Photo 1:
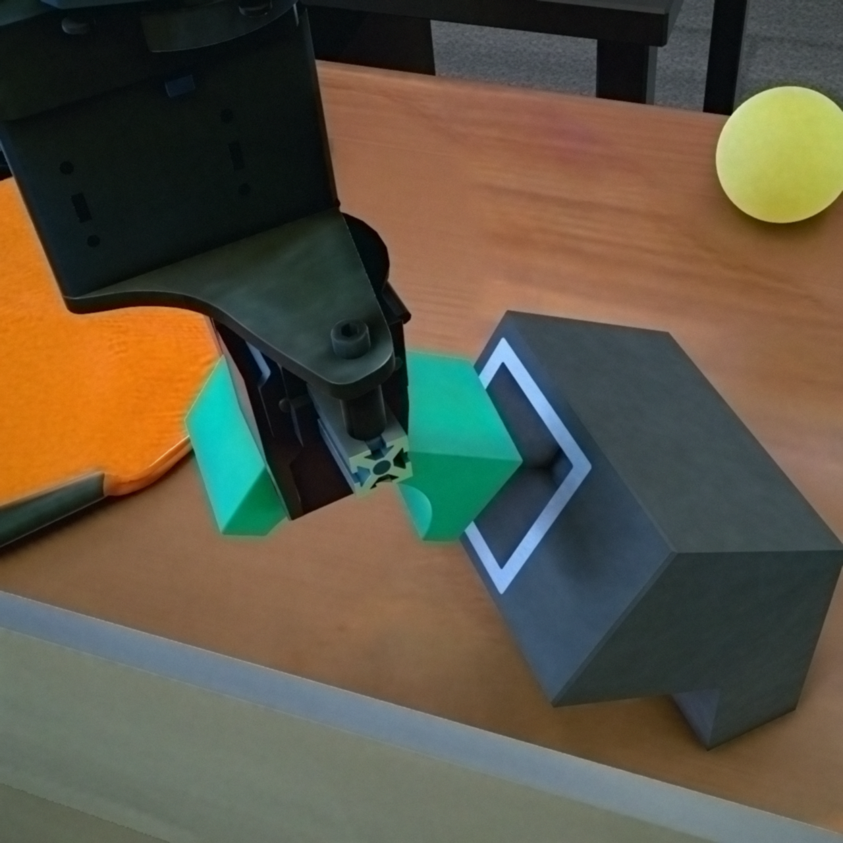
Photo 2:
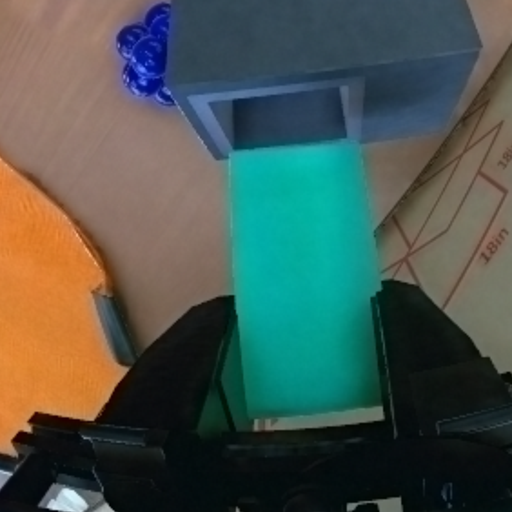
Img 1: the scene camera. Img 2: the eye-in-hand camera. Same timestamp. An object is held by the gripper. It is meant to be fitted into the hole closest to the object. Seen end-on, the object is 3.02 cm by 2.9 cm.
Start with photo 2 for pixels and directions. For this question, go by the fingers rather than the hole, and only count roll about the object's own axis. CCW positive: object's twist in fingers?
-8°
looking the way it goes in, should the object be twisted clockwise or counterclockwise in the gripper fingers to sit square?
counterclockwise
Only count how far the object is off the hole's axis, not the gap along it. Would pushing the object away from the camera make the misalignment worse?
No
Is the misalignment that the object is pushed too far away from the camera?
No
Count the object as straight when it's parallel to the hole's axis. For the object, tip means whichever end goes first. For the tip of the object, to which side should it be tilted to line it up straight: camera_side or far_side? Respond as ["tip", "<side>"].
["tip", "camera_side"]
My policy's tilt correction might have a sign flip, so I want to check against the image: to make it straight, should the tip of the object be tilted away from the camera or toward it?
The tip should be tilted toward the camera.
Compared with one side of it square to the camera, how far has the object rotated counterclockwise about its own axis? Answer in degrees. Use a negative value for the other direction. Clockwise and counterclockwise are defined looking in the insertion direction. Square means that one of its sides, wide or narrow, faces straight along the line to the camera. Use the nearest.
-2
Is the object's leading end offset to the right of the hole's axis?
yes
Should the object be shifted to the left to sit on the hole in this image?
Yes
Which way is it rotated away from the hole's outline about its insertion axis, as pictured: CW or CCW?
CW
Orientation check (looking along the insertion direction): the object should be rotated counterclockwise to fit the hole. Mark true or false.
True
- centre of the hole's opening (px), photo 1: (502, 464)
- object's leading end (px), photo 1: (463, 450)
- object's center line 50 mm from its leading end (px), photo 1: (273, 433)
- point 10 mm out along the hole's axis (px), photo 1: (469, 463)
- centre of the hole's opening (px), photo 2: (284, 122)
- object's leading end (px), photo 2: (294, 168)
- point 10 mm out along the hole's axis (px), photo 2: (286, 155)
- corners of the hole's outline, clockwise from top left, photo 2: (206, 101), (348, 85), (347, 138), (233, 150)
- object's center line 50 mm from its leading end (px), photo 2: (314, 366)
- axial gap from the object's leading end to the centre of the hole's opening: 16 mm
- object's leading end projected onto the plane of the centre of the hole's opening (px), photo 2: (289, 112)
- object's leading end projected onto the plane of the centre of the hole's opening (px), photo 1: (517, 453)
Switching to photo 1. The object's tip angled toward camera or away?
away
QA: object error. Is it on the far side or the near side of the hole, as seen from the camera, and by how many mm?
Near side, 6 mm
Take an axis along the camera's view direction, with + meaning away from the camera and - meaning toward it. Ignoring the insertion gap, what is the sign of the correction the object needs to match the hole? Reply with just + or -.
+
